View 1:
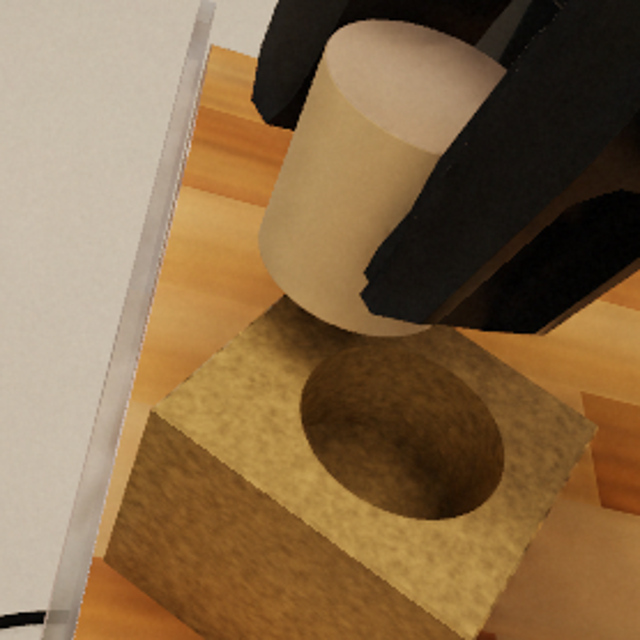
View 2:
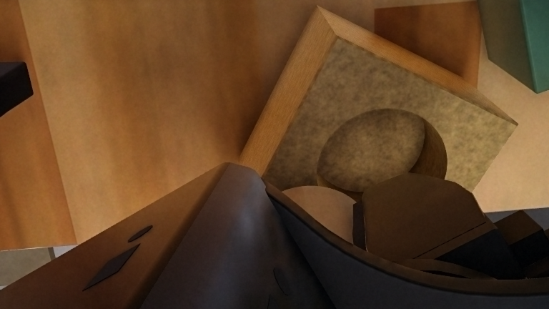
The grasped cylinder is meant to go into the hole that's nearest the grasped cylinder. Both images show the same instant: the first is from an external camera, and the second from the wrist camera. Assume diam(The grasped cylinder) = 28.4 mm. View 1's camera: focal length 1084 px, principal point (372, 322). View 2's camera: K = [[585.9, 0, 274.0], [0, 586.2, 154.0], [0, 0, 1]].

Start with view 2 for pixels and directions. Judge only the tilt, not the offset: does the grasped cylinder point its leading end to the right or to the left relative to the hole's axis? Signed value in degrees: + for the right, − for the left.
0

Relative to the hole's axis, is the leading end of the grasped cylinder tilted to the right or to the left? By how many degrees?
0°

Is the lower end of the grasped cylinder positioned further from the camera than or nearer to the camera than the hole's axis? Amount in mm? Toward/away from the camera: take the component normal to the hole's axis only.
further, 6 mm

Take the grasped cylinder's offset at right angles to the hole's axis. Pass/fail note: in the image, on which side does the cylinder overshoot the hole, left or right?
Left

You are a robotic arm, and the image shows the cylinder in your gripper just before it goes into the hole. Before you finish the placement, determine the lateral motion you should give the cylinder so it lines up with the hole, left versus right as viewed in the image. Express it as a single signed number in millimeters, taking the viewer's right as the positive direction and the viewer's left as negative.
+20 mm

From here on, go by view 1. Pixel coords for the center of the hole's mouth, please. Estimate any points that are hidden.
(404, 427)

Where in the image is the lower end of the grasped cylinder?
(356, 262)

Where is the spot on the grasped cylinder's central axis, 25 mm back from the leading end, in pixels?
(422, 117)

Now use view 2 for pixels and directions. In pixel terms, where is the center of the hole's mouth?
(382, 170)

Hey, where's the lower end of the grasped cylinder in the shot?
(307, 244)

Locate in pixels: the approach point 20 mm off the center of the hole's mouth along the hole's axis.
(404, 215)

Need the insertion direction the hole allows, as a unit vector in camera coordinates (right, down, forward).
[-0.05, -0.41, 0.91]

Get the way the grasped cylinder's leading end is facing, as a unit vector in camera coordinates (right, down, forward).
[-0.04, -0.40, 0.92]

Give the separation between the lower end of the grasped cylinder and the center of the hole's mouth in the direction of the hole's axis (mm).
11 mm

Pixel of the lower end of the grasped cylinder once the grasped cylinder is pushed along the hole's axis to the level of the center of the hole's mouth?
(303, 219)

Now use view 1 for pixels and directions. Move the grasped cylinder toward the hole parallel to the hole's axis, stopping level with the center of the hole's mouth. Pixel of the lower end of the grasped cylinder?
(333, 314)
